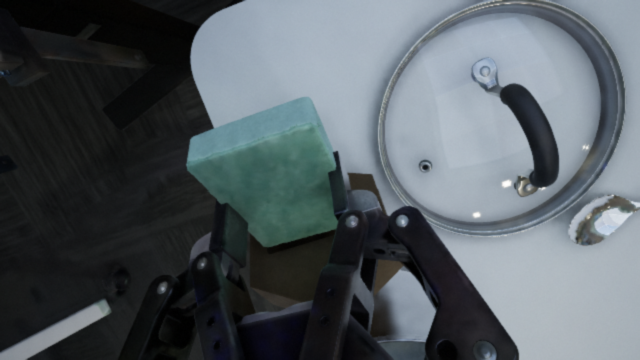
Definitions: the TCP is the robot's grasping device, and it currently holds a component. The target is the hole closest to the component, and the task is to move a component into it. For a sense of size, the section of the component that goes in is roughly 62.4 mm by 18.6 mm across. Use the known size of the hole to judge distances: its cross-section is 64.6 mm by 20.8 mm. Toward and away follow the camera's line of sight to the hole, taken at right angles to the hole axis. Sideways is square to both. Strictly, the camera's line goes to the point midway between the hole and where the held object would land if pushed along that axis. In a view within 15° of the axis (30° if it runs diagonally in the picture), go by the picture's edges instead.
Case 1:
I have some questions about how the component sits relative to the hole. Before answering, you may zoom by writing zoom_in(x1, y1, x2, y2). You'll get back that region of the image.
zoom_in(210, 90, 410, 290)
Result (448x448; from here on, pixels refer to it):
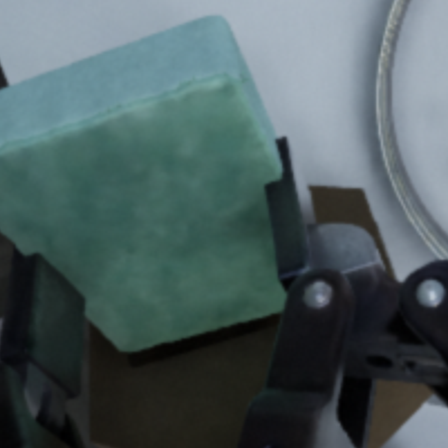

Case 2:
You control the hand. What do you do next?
Turn the component 2° anticlockwise, as seen from its back end. Shift the component 1.6 mm further from the camera. Then push it straight in.

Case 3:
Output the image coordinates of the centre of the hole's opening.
[232, 307]

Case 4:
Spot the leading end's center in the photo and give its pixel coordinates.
[226, 302]

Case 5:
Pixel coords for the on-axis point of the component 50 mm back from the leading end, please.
[150, 191]

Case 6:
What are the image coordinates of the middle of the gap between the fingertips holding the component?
[165, 195]

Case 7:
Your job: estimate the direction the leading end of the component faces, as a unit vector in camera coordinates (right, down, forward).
[0.32, 0.59, 0.74]

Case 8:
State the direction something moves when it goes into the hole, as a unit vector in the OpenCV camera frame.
[0.34, 0.60, 0.72]

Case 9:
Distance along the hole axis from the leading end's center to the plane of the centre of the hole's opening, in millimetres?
5.1 mm

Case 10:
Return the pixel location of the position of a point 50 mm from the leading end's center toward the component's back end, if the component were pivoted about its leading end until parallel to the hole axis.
[146, 189]

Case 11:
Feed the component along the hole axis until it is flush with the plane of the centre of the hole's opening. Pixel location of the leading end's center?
[233, 312]
